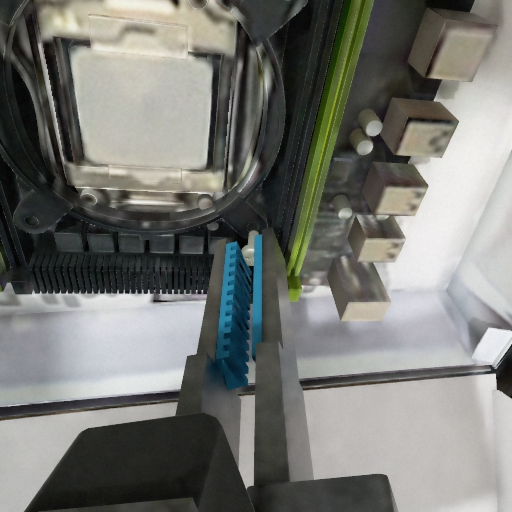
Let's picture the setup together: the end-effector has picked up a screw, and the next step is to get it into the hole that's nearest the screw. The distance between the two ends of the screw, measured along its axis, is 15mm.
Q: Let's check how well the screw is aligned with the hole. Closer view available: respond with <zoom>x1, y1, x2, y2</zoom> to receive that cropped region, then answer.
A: <zoom>200, 190, 300, 290</zoom>
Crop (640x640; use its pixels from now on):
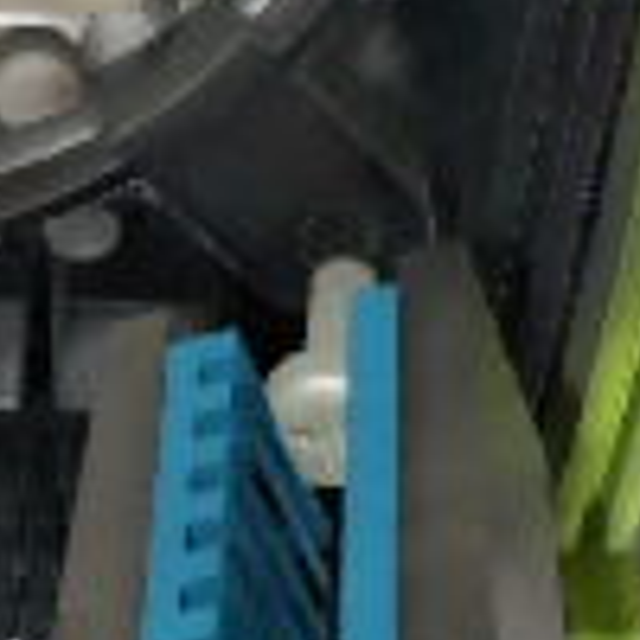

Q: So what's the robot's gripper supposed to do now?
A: Swing the screw's tail end 8.2° right and 5.8° farther from the camera, pivoting on its leading end. Shift the screw 2 mm closer to the camera. Then guide it straight in.

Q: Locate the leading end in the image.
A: (345, 281)

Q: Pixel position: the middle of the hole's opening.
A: (337, 241)

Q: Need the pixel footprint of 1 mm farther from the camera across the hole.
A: 13.0

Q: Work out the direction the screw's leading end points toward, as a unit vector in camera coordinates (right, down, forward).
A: [0.04, -0.62, 0.79]

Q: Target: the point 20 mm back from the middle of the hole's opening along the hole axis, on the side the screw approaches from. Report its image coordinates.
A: (376, 471)

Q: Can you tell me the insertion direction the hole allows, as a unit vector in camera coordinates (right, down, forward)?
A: [-0.11, -0.67, 0.73]

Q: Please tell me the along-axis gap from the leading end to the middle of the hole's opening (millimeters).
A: 1 mm

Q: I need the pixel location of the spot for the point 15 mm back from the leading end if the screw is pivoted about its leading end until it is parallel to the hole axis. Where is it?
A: (374, 451)

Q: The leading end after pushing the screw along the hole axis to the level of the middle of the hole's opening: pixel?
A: (342, 265)
